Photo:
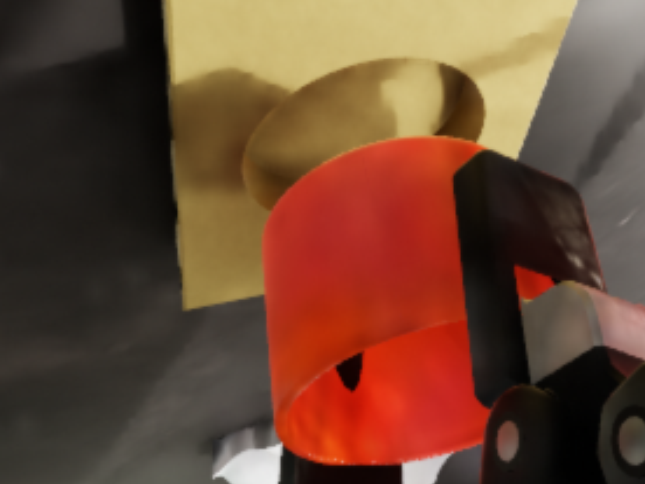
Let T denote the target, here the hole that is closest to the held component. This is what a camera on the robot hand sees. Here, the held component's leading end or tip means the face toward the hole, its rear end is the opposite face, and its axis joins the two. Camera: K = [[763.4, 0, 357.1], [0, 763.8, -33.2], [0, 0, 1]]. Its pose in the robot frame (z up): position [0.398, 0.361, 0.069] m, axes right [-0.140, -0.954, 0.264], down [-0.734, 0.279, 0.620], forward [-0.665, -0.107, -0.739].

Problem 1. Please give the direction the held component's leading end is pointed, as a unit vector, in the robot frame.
[-0.03, -0.08, -1.00]
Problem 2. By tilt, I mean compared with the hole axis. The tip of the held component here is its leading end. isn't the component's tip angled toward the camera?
no
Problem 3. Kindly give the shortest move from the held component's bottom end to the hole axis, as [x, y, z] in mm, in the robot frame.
[0.0, 0.3, 0.0]
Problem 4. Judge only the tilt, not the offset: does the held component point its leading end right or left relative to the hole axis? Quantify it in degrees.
Right, 4°
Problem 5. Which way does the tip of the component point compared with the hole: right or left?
Right
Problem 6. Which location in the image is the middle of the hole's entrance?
[367, 147]
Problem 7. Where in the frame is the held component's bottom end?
[391, 213]
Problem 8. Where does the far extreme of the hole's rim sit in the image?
[389, 210]
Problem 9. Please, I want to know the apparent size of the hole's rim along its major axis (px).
253 px
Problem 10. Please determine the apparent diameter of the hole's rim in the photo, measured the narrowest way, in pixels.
149 px
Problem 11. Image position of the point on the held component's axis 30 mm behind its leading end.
[432, 371]
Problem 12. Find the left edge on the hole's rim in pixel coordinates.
[247, 190]
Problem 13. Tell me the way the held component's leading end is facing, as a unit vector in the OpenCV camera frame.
[-0.19, -0.62, 0.76]
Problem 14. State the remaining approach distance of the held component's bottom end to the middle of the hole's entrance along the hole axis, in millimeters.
16.2 mm
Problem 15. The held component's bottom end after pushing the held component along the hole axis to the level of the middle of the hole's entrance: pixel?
[368, 147]
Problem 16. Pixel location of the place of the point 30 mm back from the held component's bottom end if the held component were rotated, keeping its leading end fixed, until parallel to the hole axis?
[445, 369]
